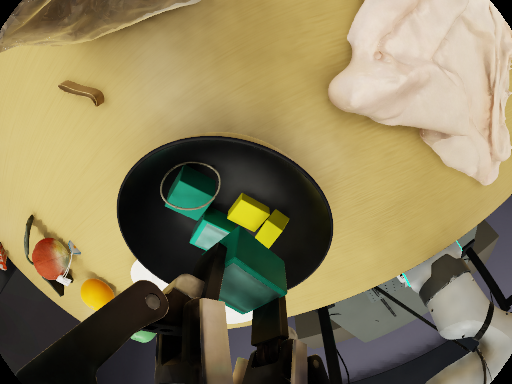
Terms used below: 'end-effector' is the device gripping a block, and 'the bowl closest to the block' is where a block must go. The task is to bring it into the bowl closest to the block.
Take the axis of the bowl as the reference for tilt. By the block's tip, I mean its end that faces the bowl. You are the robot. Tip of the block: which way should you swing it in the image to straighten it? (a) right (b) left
b
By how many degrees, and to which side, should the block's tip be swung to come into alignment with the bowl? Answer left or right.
2 degrees, left
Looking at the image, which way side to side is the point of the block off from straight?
Right
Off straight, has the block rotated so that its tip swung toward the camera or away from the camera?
Away from the camera
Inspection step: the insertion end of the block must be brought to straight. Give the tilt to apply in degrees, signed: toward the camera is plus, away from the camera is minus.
5°
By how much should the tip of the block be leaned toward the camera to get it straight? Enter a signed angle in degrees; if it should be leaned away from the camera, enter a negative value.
5°
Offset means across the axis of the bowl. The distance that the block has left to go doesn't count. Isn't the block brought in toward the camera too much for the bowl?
Yes
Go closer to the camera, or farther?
Farther.
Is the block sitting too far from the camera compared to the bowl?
No
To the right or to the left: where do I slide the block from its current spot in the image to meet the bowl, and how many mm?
To the left, 16.8 mm
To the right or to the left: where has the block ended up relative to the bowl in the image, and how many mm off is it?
To the right, 16.8 mm
